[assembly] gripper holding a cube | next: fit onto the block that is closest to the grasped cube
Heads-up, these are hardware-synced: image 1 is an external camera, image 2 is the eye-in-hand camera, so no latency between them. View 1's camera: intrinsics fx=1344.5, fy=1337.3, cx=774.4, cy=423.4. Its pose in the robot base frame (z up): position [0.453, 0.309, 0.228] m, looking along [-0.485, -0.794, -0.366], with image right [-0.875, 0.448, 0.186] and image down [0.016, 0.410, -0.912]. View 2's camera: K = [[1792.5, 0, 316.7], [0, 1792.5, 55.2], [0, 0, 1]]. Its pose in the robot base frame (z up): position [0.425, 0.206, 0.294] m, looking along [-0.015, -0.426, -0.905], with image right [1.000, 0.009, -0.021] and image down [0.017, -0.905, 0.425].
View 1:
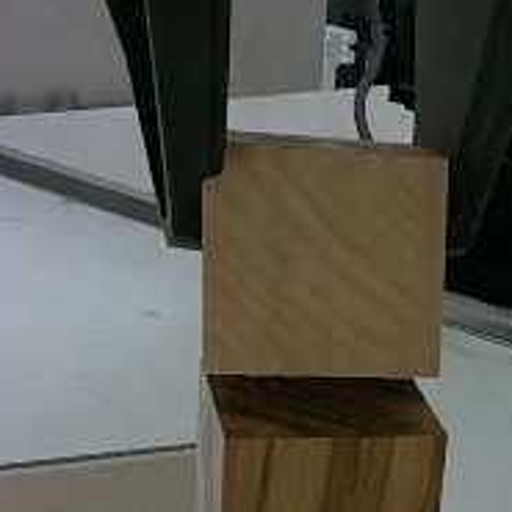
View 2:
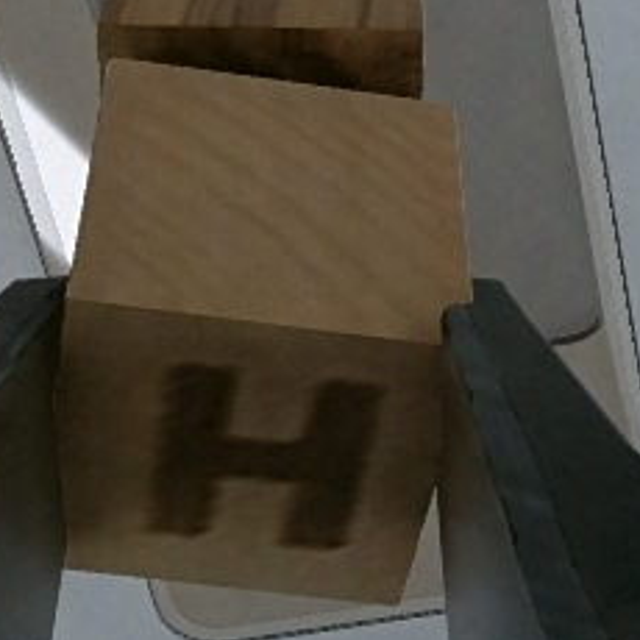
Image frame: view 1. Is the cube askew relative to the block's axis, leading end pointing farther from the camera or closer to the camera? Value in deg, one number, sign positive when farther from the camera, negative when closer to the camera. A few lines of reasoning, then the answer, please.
If it were straight, the cube would be seen about 69° from end-on
It's seen about 78° from end-on
Its back end leans 78 - 69 = 9° farther from the camera, so its leading end points closer to the camera
Final answer: -9
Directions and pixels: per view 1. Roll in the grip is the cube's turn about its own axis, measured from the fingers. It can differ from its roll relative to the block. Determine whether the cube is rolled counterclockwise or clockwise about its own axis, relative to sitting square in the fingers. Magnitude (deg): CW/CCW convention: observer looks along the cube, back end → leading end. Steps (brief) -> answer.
Across its leading end, its midline runs from (209, 351) to (430, 357)
Square in the fingers, that would run from (209, 355) to (427, 354)
So it's rolled about 9° clockwise
Final answer: 9° clockwise
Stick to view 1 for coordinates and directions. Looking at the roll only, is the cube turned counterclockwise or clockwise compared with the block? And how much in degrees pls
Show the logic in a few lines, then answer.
Across its leading end, its midline runs from (209, 351) to (430, 357)
Matched to the block, that would run from (209, 355) to (427, 354)
So it's rolled about 9° clockwise
Final answer: 9° clockwise
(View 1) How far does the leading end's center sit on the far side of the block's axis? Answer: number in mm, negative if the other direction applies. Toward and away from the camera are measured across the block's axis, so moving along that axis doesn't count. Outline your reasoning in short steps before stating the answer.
View 1: leading end at (322, 354), block at (321, 394)
View 2: leading end at (258, 211), block at (260, 171)
Let g be the gap along the axis, d the offset away from view 1's camera, and s the offset to the right in view 1
s ≈ -0.2 mm
In view 1 it looks 5.6 mm out along the axis: 0.92 g + 0.39 d = 5.6
In view 2 it looks 3.5 mm out along the axis: 0.49 g + 0.87 d - 0.09 s = 3.5
Solving: g = 5.8 mm, d = 0.8 mm
Final answer: +0.8
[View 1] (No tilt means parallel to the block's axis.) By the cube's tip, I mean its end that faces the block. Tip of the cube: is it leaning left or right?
Right.
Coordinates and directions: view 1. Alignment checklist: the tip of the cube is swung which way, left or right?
right
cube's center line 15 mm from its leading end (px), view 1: (324, 248)
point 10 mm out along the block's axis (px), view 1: (326, 328)
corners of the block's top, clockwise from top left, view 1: (198, 355), (402, 356), (450, 435), (223, 439)
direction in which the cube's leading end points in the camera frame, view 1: [-0.09, 0.97, 0.23]
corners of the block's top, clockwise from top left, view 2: (93, 22), (427, 28), (416, 310), (106, 304)
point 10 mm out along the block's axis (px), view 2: (255, 228)
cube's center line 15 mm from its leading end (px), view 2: (252, 329)
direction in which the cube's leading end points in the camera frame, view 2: [0.01, -0.58, 0.82]
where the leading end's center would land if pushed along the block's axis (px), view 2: (261, 179)
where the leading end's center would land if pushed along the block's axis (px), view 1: (320, 392)
